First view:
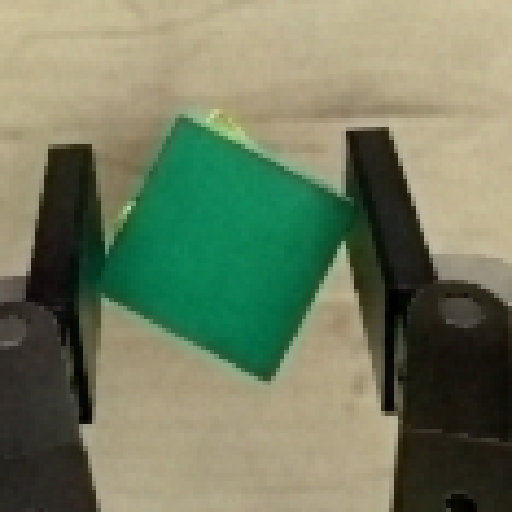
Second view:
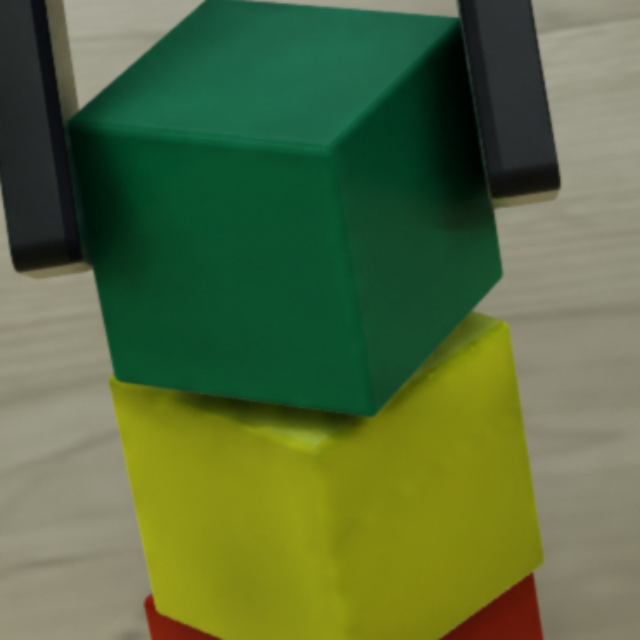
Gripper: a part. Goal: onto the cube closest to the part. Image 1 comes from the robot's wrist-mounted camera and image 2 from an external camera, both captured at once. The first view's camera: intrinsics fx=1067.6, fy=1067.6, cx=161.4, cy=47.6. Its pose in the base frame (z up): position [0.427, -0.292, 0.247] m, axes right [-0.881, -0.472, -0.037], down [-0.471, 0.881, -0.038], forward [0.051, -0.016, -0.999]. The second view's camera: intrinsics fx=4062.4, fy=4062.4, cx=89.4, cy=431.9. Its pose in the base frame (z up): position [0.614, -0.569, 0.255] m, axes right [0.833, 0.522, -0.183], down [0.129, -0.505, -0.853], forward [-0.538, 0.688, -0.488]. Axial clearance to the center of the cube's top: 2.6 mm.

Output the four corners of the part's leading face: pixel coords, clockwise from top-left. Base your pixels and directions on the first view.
[184, 109], [337, 188], [260, 338], [107, 258]
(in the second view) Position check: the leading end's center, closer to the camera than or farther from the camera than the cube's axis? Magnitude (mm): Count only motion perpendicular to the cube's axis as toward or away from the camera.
Closer, 2 mm
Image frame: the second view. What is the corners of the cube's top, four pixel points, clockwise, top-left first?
[102, 375], [298, 251], [513, 319], [314, 451]
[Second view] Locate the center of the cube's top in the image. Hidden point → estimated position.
[306, 347]
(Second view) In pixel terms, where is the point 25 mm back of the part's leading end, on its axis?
[272, 107]
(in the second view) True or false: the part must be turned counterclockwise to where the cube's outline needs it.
False
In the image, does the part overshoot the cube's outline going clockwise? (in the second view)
No.
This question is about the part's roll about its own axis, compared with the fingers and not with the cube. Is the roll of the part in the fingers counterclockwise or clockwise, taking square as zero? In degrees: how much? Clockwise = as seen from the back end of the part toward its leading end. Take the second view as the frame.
Clockwise, 30 deg
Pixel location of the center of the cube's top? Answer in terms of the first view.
[227, 230]
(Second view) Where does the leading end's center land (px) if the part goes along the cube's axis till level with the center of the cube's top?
[314, 353]
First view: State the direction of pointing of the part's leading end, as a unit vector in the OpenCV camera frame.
[0.04, 0.04, 1.00]
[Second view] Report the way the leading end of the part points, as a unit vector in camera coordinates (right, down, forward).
[0.18, 0.86, 0.49]
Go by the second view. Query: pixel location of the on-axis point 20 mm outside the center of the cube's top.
[274, 171]
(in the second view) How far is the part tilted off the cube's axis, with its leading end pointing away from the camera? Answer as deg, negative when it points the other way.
0
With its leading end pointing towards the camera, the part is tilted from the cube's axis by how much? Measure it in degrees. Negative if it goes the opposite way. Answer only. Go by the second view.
0
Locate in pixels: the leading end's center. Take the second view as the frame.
[310, 331]
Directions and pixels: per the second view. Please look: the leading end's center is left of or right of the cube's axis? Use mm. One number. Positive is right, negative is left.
1
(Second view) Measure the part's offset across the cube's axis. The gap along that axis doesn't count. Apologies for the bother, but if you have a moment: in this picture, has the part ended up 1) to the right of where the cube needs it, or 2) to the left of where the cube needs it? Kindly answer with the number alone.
1
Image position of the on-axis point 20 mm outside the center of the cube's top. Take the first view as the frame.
[230, 246]
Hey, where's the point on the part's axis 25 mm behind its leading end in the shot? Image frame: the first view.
[224, 244]
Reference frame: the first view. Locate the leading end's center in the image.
[222, 223]
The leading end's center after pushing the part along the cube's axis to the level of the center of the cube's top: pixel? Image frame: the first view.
[221, 221]
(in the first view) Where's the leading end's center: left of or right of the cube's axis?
Left
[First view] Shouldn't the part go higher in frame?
No
